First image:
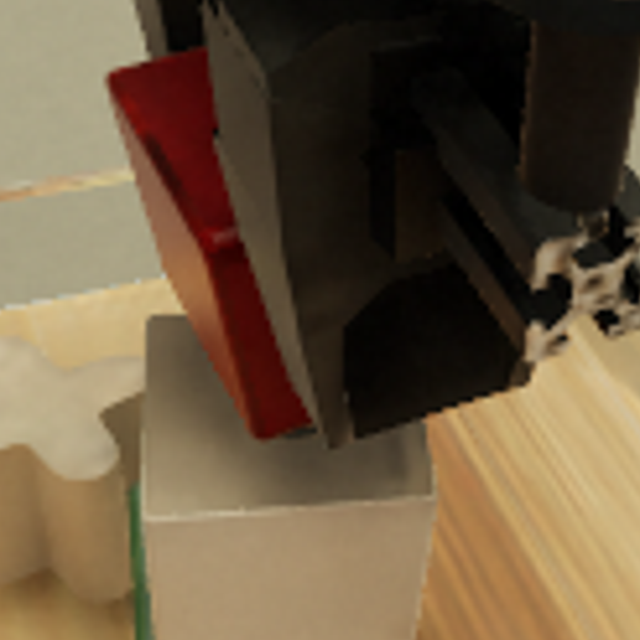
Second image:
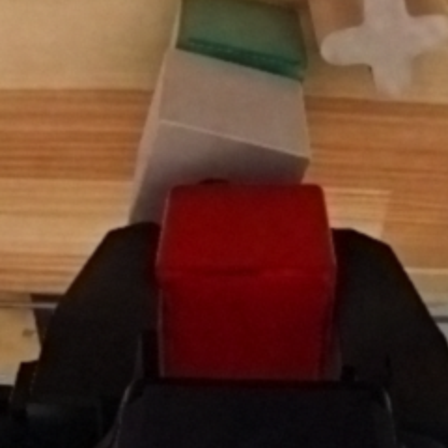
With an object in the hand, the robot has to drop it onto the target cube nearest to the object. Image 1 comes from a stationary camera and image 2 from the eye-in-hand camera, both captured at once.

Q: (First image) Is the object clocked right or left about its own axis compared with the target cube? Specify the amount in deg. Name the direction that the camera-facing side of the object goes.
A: 17° right
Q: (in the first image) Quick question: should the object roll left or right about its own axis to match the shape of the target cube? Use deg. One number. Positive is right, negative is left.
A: -17
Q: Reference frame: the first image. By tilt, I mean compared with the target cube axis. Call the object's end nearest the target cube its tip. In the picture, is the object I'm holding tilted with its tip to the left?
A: No
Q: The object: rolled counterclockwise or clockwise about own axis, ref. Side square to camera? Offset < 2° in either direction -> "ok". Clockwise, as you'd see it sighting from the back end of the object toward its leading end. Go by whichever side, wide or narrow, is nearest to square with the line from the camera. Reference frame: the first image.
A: counterclockwise
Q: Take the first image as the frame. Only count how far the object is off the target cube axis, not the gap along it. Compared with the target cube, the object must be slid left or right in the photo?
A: Left
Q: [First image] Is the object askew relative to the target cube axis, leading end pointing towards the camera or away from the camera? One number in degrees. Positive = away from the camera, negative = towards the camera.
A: 4
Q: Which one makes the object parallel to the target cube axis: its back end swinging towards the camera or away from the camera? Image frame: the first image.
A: away
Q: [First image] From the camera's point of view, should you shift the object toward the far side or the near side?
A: The near side
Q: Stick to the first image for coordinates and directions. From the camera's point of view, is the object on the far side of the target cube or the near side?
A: The far side
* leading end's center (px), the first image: [340, 312]
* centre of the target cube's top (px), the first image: [287, 400]
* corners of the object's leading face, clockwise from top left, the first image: [164, 275], [409, 196], [519, 350], [256, 453]
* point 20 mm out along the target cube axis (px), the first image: [288, 261]
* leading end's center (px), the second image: [245, 247]
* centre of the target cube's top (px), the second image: [215, 197]
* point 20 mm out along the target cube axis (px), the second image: [214, 268]
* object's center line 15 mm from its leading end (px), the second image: [246, 292]
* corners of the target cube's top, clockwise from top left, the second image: [157, 119], [314, 158], [265, 265], [124, 234]
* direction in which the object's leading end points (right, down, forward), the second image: [0.08, -0.57, 0.81]
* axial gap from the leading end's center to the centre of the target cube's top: 5.4 mm
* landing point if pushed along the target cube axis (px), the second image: [245, 229]
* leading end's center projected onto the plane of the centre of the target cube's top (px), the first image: [338, 347]
